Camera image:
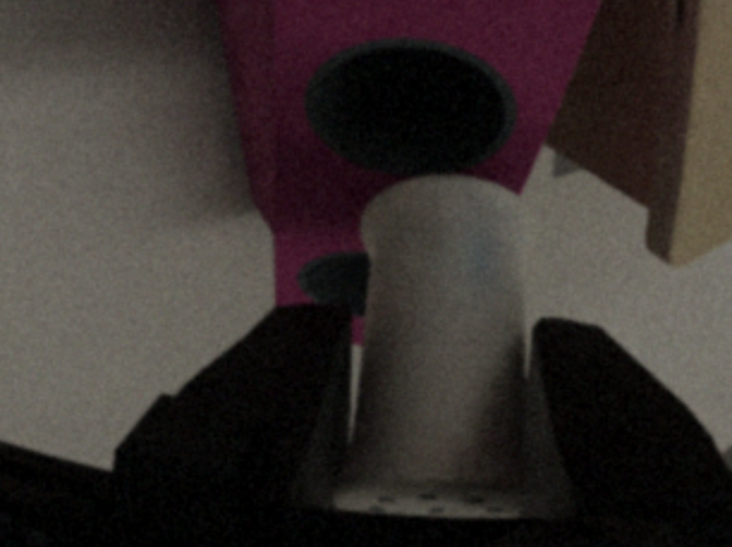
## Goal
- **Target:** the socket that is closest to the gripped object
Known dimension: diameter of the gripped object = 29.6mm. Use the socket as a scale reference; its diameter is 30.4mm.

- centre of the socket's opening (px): (409, 114)
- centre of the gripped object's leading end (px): (448, 226)
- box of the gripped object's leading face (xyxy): [361, 172, 536, 272]
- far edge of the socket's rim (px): (408, 170)
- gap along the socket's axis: 9.3 mm
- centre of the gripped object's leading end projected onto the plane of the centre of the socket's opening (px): (450, 182)
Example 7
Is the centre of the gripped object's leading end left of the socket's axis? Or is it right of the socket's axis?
right
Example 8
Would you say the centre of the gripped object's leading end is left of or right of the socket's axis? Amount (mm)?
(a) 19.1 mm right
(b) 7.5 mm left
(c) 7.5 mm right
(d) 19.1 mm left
c
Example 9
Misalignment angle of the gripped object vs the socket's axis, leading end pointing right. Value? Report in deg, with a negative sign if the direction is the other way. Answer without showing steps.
0
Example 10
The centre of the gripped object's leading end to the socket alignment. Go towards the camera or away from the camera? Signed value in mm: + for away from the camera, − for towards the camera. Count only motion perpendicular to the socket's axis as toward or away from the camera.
-18.2
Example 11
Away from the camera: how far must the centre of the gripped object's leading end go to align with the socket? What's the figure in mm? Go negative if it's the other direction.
-18.2
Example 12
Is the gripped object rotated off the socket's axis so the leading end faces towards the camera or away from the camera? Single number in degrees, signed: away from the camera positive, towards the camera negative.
+3
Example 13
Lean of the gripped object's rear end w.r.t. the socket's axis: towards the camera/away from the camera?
towards
